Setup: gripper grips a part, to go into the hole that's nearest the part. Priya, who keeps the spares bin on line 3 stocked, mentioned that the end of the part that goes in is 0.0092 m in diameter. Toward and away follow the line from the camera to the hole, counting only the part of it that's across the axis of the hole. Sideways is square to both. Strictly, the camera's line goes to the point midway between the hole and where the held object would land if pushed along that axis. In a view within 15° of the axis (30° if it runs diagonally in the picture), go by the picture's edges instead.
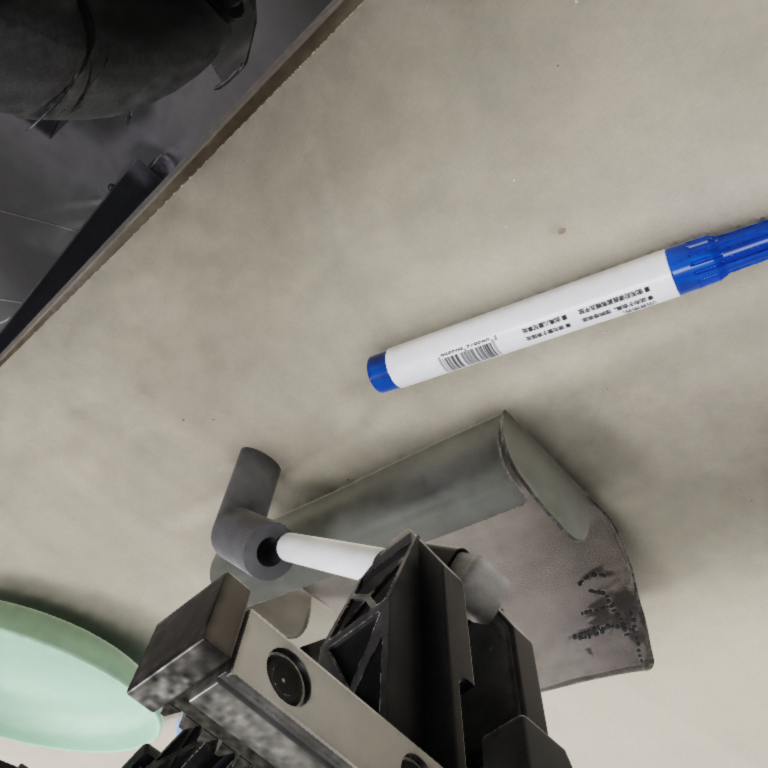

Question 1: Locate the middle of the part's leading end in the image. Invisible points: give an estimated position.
(283, 545)
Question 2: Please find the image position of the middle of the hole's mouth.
(270, 551)
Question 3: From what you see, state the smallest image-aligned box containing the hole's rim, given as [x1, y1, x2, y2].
[256, 536, 284, 566]
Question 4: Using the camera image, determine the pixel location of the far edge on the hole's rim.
(282, 557)
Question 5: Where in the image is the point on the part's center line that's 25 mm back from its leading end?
(313, 552)
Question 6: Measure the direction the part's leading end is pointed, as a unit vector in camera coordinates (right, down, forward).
[-0.48, 0.12, 0.87]
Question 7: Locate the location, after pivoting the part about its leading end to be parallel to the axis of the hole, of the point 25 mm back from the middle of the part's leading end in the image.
(317, 562)
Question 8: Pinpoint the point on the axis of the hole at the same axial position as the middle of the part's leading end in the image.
(273, 553)
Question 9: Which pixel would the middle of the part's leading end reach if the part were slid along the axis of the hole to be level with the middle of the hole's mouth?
(280, 544)
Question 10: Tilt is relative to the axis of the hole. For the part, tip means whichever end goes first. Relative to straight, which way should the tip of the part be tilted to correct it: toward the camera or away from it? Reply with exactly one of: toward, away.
toward
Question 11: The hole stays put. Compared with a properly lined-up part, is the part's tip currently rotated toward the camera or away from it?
The tip is rotated 6° away from the camera.
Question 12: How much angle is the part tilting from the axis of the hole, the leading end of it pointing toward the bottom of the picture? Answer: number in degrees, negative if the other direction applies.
5
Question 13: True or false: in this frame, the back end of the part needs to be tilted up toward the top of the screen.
False
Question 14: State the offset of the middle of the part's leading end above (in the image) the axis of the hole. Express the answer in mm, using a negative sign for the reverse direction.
3.6
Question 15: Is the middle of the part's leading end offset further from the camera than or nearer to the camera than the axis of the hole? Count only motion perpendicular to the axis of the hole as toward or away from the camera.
Further
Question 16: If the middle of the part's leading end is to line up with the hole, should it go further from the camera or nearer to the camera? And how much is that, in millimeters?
Nearer, 1.9 mm
